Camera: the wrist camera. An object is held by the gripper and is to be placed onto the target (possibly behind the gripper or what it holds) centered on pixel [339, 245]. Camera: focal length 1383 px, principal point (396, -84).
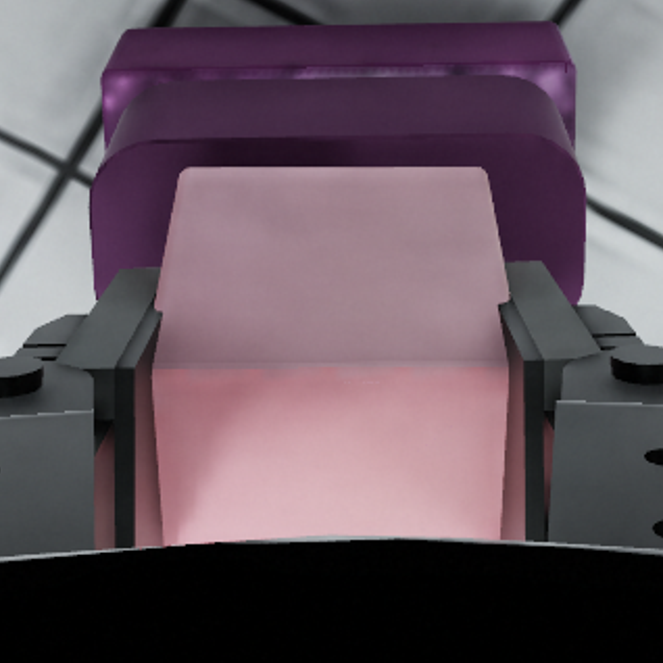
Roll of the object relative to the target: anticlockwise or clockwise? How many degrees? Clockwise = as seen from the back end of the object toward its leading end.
clockwise, 1 degree
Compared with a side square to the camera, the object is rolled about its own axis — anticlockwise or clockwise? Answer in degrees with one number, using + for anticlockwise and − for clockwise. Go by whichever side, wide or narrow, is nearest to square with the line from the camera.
0
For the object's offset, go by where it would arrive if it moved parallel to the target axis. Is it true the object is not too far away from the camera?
Yes
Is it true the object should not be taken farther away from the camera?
No
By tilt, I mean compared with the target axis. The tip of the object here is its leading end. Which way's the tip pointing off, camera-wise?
Toward the camera.
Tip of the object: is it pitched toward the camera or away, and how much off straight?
Toward, 8°
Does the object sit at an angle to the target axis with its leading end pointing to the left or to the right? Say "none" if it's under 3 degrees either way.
none
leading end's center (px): (333, 287)
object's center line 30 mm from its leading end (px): (332, 492)
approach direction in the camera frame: [-0.03, -0.24, 0.97]
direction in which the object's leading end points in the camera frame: [-0.04, -0.37, 0.93]
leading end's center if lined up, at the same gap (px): (337, 300)
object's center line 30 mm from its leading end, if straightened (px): (327, 454)
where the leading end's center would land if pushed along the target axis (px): (335, 233)
